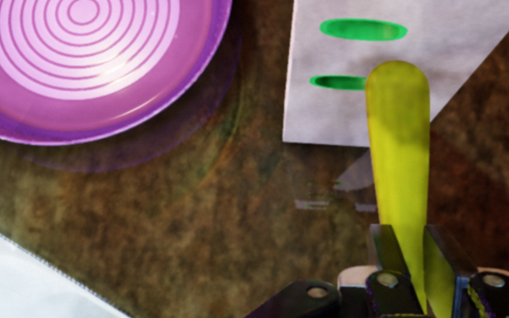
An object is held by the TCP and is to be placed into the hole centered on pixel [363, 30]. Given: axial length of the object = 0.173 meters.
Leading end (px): (395, 60)
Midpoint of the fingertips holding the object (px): (404, 253)
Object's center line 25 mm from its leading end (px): (398, 128)
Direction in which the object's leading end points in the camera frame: [-0.01, -0.99, 0.14]
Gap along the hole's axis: 4.0 mm
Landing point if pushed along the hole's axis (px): (395, 50)
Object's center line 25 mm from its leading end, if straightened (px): (396, 125)
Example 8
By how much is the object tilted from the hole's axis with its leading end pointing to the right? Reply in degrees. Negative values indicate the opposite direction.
-2
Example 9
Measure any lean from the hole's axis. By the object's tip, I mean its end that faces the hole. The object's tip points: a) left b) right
a
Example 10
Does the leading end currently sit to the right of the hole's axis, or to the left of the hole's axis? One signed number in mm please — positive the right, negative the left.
+11.1
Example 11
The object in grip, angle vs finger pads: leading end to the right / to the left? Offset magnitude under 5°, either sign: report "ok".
ok
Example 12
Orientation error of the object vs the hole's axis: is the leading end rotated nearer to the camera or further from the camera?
Nearer
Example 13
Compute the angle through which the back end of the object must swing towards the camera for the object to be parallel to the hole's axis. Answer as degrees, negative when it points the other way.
+7
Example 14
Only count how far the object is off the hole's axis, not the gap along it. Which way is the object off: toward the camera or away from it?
Away from the camera, 14.6 mm.
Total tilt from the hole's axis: 7°
